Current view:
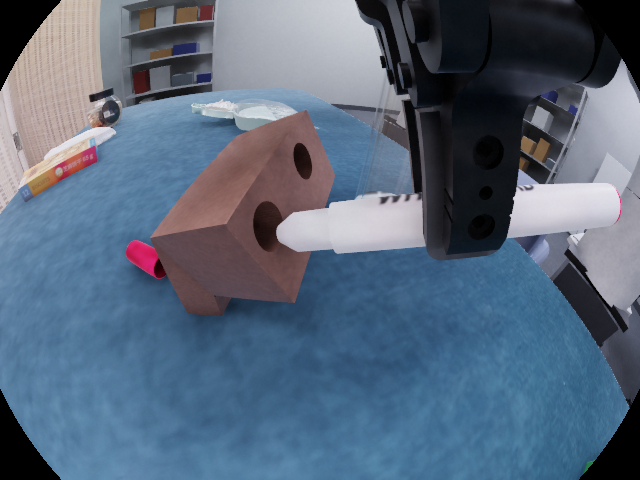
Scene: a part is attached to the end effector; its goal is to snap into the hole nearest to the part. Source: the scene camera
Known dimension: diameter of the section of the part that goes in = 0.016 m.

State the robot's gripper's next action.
Swing the part's tail end 7.5° toward the camera, pivoting on its leading end. Shift the part 2.9 mm up in the image and 2.8 mm toward the camera. Then guide it straight in.
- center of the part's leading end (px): (280, 233)
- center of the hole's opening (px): (269, 226)
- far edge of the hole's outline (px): (283, 225)
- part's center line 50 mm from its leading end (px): (434, 217)
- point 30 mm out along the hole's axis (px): (357, 216)
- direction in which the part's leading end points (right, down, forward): [-0.95, 0.09, 0.30]
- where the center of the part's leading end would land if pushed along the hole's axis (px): (275, 234)
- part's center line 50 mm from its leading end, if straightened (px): (437, 219)
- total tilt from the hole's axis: 7.5°
